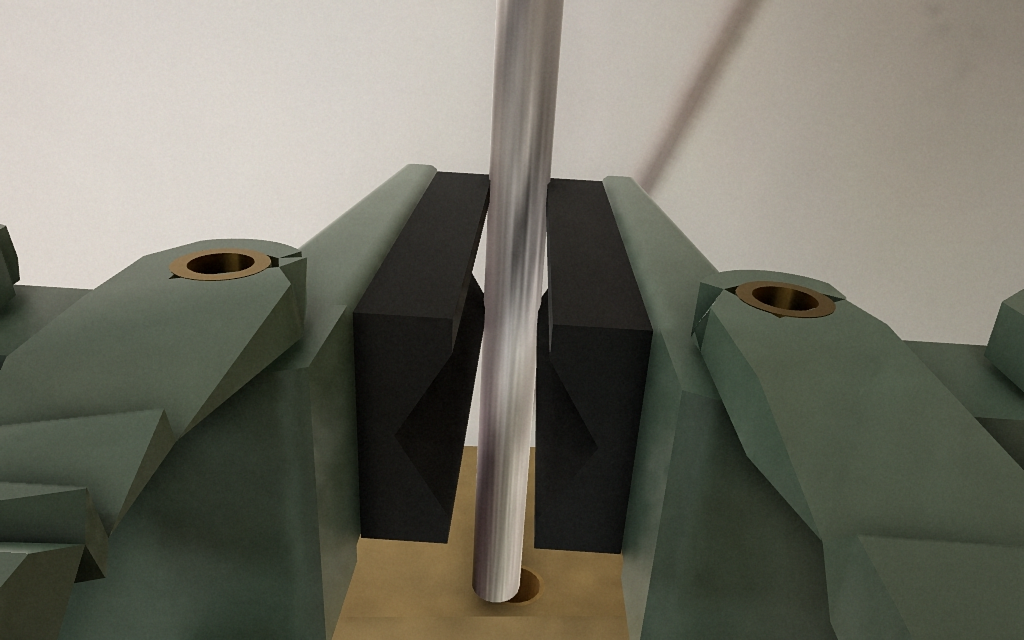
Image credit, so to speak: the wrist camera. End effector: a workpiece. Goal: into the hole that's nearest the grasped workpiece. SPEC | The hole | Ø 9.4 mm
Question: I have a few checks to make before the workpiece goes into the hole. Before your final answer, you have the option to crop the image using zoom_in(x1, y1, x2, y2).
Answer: zoom_in(350, 410, 580, 640)
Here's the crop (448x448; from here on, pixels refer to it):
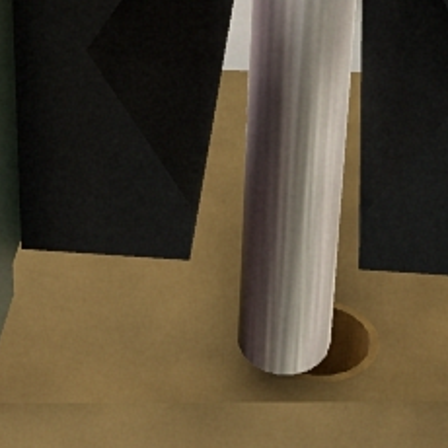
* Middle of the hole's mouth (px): [318, 339]
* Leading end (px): [283, 342]
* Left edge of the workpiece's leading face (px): [237, 339]
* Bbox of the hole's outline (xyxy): [266, 305, 370, 375]
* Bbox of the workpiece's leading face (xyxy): [237, 309, 329, 377]
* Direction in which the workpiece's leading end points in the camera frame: [-0.05, 0.91, 0.40]
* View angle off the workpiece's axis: 46.3°
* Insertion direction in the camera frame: [-0.05, 0.94, 0.33]
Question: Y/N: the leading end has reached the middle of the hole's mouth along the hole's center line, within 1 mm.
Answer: Yes
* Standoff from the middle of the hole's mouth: 0.9 mm
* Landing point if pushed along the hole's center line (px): [283, 350]
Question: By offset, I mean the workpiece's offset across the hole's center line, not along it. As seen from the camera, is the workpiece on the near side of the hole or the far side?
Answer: near
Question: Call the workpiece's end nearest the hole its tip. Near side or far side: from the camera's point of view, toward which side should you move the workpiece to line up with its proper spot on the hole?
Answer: Far side
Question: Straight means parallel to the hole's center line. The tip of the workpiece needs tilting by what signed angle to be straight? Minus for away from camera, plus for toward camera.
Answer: +4.6°
